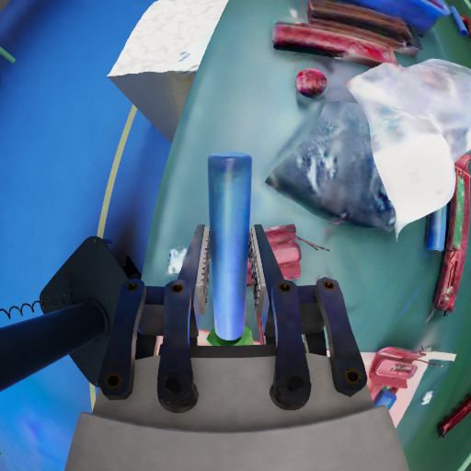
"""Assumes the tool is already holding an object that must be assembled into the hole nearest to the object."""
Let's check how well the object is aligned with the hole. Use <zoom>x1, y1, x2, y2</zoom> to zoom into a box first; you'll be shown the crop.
<zoom>160, 240, 300, 380</zoom>
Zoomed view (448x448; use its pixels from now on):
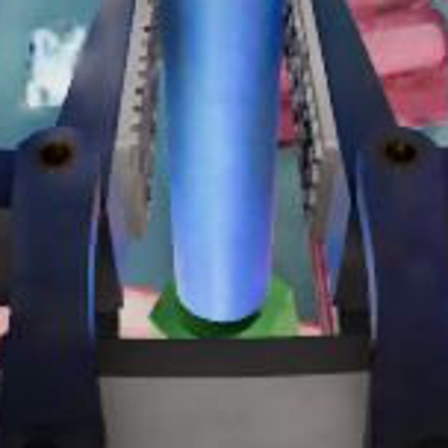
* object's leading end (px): x=223, y=289
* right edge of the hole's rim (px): x=263, y=291
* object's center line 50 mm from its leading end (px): x=222, y=148
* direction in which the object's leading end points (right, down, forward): [-0.01, 0.88, 0.47]
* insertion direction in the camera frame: [0.15, 0.87, 0.46]
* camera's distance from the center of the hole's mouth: 21.6 cm
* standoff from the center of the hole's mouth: 8.5 mm
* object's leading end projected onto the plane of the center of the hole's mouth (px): x=228, y=308
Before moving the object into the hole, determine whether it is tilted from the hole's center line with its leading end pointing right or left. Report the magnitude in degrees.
left, 9 degrees
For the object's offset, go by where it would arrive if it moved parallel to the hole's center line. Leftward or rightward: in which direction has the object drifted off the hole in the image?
Rightward
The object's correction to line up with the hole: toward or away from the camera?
Away
